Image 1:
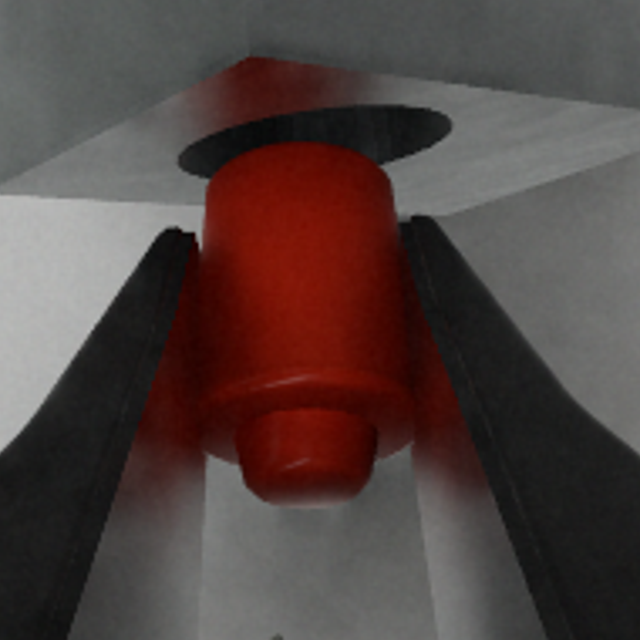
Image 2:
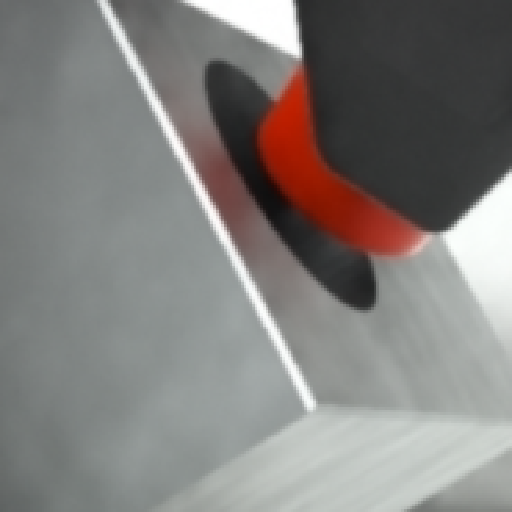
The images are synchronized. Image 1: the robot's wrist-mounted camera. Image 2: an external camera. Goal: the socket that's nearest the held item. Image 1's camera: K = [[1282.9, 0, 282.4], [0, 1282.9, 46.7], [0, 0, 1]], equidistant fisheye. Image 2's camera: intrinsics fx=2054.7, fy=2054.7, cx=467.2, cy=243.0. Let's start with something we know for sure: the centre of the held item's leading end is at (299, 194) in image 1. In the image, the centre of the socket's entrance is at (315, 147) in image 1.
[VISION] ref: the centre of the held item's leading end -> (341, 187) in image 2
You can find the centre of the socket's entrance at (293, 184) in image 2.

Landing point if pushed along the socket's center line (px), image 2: (305, 209)
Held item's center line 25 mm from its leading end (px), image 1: (306, 452)
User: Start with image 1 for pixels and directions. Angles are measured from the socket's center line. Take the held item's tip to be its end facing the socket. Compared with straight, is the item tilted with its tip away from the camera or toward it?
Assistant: It's tilted with its tip away from the camera.
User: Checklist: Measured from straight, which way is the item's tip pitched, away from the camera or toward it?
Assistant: The tip is pitched 22° away from the camera.
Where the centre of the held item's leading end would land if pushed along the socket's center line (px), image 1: (294, 154)
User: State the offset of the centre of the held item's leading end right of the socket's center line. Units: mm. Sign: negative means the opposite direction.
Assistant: -2.0
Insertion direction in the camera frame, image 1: [-0.13, -0.94, 0.32]
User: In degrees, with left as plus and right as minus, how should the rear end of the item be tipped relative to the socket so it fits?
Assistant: -5°
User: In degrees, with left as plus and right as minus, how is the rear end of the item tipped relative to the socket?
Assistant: +5°
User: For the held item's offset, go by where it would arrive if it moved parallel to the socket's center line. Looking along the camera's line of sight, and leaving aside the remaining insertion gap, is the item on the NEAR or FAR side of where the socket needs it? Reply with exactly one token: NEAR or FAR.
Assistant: FAR
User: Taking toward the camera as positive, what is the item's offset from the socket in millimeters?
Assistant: -1.7 mm
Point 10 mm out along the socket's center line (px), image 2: (390, 122)
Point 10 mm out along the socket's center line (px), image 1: (330, 256)
